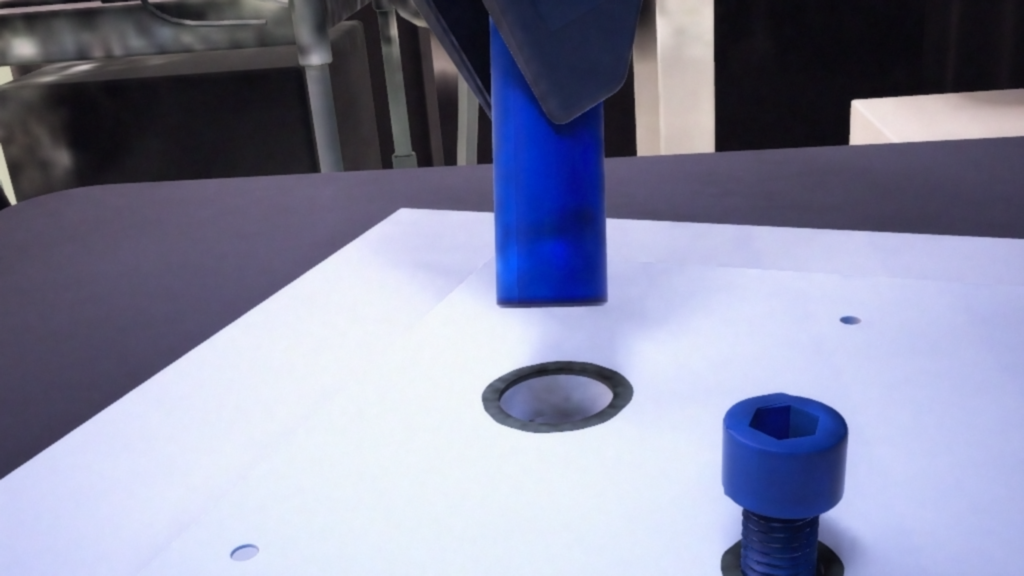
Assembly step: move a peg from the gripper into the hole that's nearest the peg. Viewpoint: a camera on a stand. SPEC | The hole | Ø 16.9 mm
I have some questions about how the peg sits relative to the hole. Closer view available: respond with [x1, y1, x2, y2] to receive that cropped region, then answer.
[320, 60, 820, 560]
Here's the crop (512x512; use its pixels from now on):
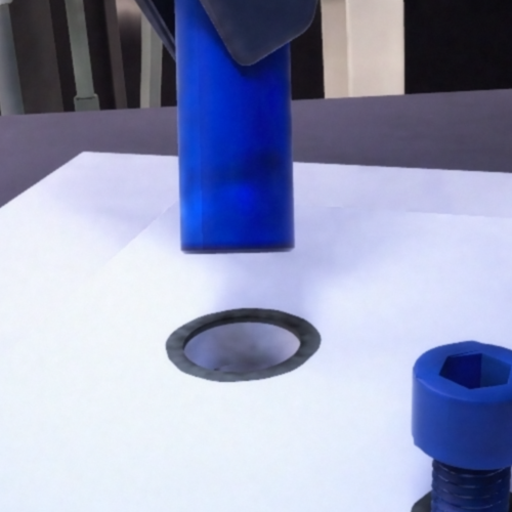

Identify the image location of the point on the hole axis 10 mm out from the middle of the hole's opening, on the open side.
(236, 279)

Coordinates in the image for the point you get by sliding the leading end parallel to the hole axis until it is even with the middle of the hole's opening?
(244, 342)

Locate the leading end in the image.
(237, 252)

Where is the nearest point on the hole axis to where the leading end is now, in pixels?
(234, 253)

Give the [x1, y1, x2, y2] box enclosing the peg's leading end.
[180, 251, 294, 254]

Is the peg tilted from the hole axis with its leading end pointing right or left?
left

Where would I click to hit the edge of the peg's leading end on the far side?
(236, 252)

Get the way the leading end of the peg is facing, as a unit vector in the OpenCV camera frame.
[0.02, 1.00, -0.01]

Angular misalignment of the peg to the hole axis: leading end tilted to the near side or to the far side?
near side

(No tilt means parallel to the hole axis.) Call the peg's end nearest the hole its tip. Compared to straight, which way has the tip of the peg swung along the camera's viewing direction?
Toward the camera

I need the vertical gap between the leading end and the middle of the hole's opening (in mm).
14 mm
